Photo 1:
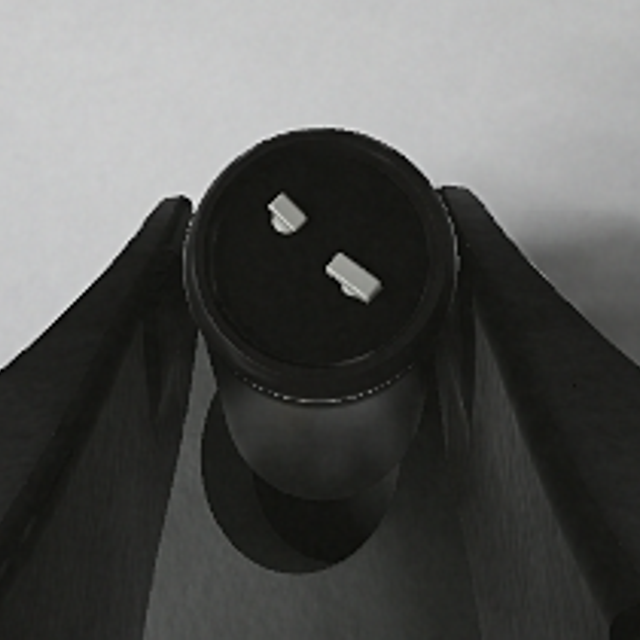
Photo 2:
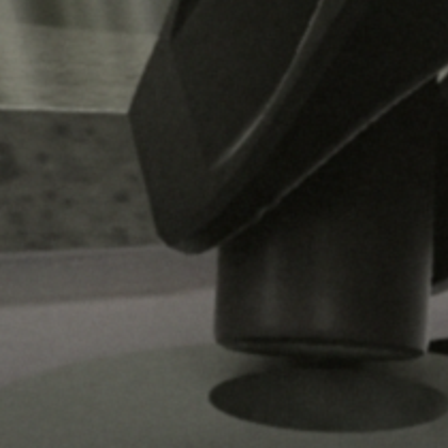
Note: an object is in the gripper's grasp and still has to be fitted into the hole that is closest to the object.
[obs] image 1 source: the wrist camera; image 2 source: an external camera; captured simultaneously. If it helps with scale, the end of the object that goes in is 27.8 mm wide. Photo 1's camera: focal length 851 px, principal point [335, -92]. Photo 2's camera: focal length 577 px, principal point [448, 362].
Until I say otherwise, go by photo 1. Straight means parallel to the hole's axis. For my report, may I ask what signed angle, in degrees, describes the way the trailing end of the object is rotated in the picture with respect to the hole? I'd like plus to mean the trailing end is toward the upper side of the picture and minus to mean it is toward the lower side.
+11°
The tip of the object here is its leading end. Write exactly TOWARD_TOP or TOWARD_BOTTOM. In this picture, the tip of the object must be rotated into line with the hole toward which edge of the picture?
TOWARD_TOP
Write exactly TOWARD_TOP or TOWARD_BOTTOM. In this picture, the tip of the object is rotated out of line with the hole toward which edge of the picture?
TOWARD_BOTTOM
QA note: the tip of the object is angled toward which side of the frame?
Left
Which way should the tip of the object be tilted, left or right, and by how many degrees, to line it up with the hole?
Right, 11 degrees
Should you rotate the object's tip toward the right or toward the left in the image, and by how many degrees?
Toward the right, 11°
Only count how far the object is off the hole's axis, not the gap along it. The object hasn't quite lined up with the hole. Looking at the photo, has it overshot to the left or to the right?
It has overshot to the right.
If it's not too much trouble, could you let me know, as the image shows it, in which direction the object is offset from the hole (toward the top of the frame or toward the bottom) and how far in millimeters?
Toward the top of the frame, 6.8 mm
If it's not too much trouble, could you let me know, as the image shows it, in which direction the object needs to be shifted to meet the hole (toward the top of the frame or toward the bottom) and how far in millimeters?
Toward the bottom of the frame, 6.8 mm
